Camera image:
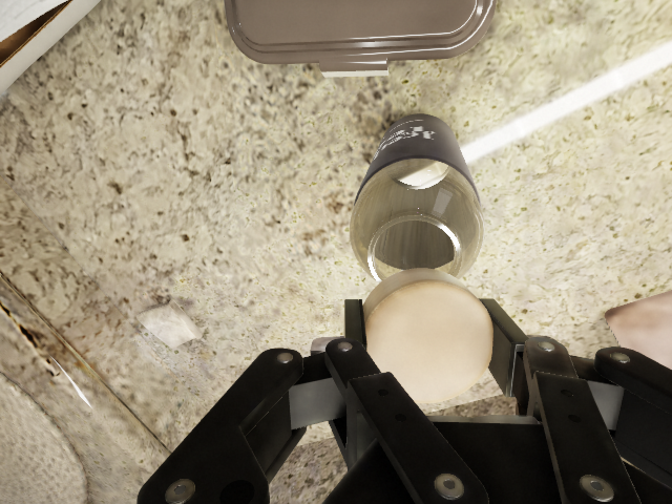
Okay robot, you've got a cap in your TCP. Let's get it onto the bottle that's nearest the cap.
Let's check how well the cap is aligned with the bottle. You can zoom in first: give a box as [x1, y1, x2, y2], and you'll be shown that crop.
[270, 160, 550, 440]
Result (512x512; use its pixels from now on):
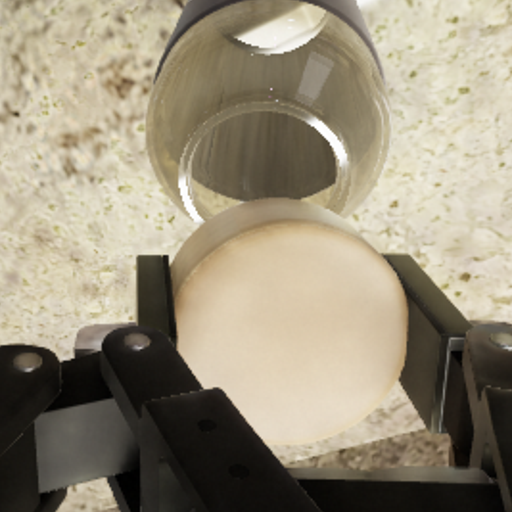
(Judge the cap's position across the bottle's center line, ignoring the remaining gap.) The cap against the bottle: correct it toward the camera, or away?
toward the camera
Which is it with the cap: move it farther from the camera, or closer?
Move it closer to the camera, 20.7 mm.
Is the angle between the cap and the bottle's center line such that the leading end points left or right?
left
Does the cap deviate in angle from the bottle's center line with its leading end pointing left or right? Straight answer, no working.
left
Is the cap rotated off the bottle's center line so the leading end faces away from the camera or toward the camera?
away
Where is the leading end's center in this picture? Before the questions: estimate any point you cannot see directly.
(270, 299)
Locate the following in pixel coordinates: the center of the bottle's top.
(262, 181)
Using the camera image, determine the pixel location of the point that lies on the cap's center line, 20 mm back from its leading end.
(288, 338)
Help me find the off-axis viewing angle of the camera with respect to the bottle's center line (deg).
27.1 degrees
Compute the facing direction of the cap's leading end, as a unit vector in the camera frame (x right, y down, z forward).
[0.02, -0.22, 0.97]
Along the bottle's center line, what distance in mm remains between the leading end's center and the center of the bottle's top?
19.1 mm
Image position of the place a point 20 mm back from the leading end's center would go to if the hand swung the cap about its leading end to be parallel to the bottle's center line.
(269, 357)
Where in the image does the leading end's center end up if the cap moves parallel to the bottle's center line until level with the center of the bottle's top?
(270, 254)
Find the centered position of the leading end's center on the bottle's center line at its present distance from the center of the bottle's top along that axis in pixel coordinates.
(260, 221)
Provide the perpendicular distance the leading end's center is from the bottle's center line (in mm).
20.9 mm
